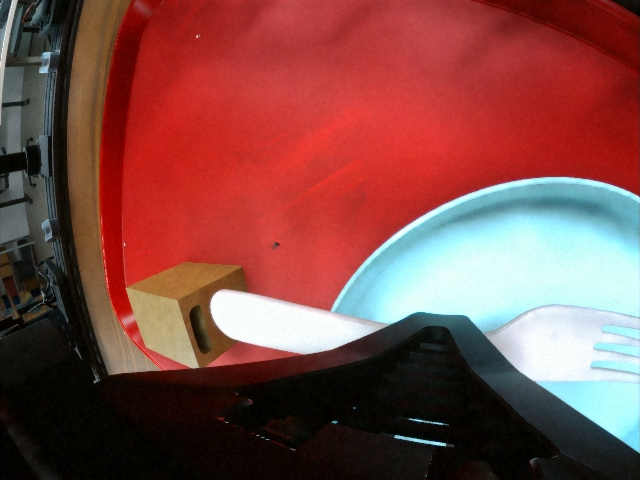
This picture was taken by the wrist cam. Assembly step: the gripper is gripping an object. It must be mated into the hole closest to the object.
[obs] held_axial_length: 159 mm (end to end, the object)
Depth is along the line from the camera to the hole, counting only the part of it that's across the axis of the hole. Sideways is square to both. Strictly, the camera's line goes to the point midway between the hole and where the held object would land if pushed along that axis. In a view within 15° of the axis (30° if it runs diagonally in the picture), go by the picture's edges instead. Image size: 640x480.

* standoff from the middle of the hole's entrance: 17 mm

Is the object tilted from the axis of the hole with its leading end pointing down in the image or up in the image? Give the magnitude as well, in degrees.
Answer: 0°
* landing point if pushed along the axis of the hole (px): (188, 306)
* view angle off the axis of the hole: 42°
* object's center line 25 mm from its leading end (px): (258, 321)
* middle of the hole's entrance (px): (200, 331)
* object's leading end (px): (213, 311)
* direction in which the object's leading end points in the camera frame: [-0.88, 0.00, 0.47]

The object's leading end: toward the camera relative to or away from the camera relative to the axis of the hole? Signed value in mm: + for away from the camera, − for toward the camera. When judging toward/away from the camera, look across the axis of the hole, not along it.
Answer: -11

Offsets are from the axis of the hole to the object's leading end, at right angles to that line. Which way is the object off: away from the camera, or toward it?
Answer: toward

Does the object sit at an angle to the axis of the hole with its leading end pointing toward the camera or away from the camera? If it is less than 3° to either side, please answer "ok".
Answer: ok
